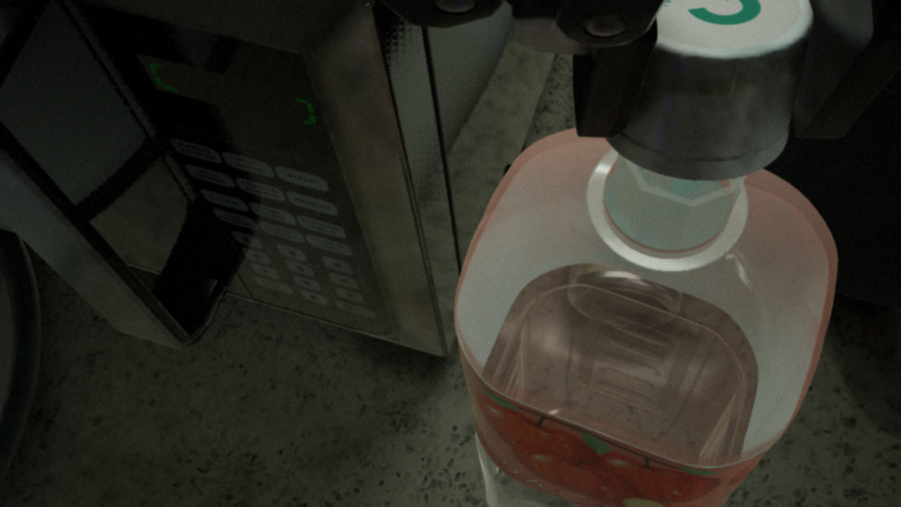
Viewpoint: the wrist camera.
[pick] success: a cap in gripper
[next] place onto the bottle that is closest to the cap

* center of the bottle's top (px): (688, 147)
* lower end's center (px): (692, 124)
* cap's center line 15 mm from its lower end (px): (705, 48)
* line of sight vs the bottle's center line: 32°
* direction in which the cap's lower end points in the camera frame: [0.03, 0.72, 0.70]
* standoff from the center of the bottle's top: 17 mm
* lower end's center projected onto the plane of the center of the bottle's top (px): (677, 175)
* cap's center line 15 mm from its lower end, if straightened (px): (707, 72)

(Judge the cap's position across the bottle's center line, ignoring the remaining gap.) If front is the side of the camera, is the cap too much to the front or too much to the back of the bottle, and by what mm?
Too much to the front, 6 mm.

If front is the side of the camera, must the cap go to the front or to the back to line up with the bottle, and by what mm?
To the back, 6 mm.

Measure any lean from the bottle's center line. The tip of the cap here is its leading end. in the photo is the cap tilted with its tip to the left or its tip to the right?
right

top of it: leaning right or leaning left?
left

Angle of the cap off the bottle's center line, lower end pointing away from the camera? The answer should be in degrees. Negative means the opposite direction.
-20

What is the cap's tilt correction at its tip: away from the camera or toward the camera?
The tip needs 20° away from the camera.
